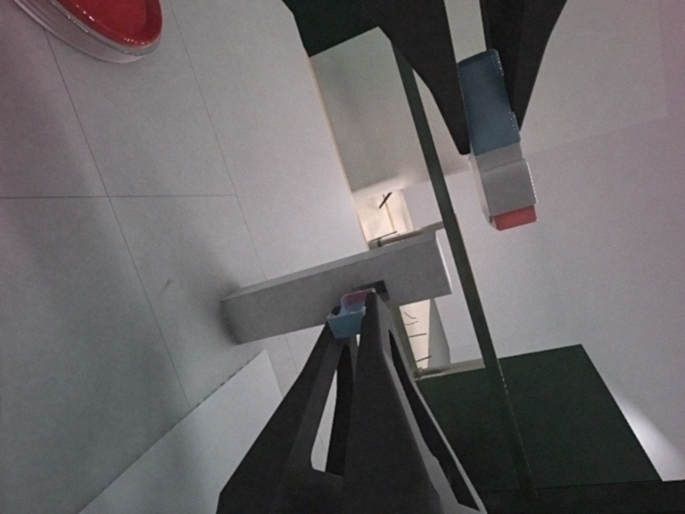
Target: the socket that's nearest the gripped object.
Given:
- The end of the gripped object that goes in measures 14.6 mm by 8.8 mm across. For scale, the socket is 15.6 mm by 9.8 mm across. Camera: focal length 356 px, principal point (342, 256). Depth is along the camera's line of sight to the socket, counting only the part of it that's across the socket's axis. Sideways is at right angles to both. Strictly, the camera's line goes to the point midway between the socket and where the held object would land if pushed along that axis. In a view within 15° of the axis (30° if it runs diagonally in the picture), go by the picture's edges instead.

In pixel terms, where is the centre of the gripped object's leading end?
(362, 300)
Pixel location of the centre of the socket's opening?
(370, 293)
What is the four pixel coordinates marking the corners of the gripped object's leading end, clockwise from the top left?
(343, 294), (375, 287), (381, 306), (350, 313)
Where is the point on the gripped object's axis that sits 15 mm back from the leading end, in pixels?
(353, 316)
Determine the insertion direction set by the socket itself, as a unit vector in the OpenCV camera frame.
[0.24, -0.21, 0.95]
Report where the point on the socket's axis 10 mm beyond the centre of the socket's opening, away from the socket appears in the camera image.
(366, 301)
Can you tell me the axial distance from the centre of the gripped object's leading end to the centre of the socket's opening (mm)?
11
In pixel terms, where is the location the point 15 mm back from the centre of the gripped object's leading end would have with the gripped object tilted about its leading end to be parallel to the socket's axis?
(355, 313)
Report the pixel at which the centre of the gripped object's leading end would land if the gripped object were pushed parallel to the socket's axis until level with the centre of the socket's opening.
(367, 292)
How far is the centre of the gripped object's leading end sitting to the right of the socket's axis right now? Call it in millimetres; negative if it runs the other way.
-2
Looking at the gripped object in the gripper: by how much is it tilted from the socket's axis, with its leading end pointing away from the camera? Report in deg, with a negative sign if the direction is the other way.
-5
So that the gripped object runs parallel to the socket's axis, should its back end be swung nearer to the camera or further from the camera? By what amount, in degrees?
5° nearer
